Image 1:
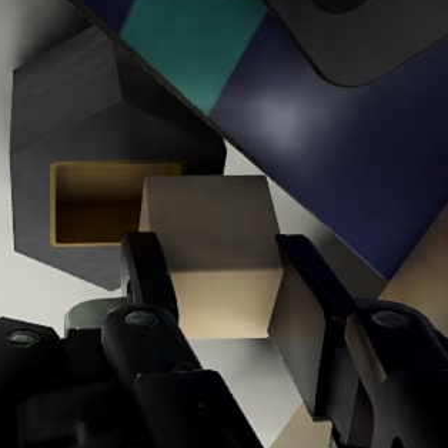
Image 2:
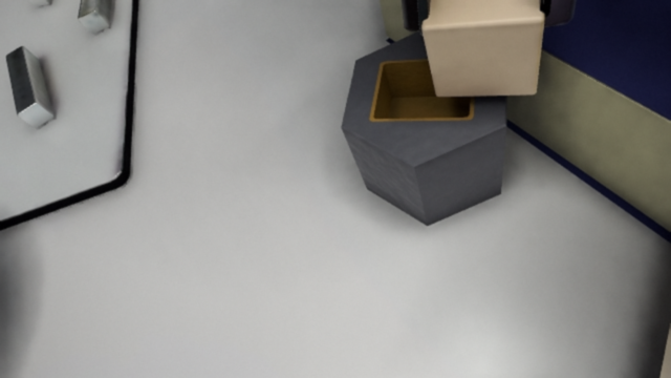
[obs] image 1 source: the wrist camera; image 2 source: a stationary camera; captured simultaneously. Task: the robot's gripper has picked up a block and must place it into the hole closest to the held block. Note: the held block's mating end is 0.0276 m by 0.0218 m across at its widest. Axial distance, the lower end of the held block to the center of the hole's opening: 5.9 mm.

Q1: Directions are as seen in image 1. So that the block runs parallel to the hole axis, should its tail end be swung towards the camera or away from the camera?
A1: Towards

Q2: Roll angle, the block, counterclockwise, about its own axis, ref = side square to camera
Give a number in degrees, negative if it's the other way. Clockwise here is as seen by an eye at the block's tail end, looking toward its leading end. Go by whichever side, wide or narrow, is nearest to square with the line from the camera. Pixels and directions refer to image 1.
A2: -16

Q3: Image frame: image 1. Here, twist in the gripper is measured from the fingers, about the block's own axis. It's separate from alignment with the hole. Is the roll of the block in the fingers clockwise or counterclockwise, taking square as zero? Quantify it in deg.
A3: Clockwise, 1 deg

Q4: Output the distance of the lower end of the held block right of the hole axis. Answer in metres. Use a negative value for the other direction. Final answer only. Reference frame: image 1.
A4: +0.0185

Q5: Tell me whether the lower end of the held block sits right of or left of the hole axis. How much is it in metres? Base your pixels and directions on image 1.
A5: Right, 0.0185 m
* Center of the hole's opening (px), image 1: (116, 204)
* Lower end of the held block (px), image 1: (199, 210)
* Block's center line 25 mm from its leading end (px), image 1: (216, 291)
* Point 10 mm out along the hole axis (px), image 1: (119, 231)
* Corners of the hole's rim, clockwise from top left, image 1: (54, 165), (181, 163), (172, 241), (55, 243)
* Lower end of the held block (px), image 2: (486, 65)
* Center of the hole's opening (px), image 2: (423, 88)
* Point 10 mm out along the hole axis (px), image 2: (419, 65)
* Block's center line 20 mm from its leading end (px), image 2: (486, 15)
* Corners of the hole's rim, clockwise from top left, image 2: (383, 63), (473, 58), (469, 117), (373, 118)
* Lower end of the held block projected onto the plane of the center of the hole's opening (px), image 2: (485, 79)
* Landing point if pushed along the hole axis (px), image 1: (195, 194)
